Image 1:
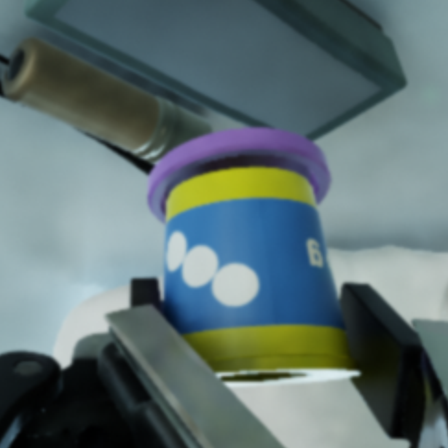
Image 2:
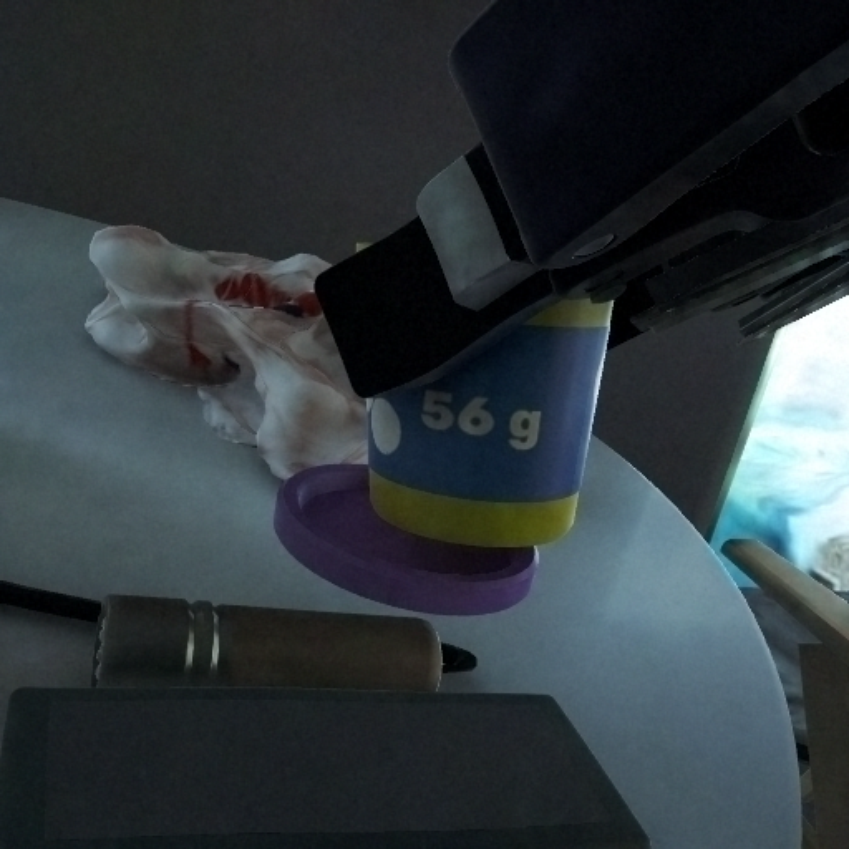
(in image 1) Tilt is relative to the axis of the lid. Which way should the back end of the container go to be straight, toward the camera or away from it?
Toward the camera, by 9.9°.
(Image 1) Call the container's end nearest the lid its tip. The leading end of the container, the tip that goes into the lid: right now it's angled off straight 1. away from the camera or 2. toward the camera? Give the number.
2
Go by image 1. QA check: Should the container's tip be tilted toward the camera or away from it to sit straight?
The tip should be tilted 9.9° away from the camera.
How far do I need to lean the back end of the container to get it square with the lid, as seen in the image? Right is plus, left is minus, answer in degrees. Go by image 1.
1.9°
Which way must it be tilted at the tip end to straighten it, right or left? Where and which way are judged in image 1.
left
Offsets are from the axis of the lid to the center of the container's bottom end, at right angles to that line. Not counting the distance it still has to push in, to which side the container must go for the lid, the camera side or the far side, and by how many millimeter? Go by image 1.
To the far side, 10.8 mm.
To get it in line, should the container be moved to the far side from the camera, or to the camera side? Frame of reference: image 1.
To the far side from the camera, 10.8 mm.
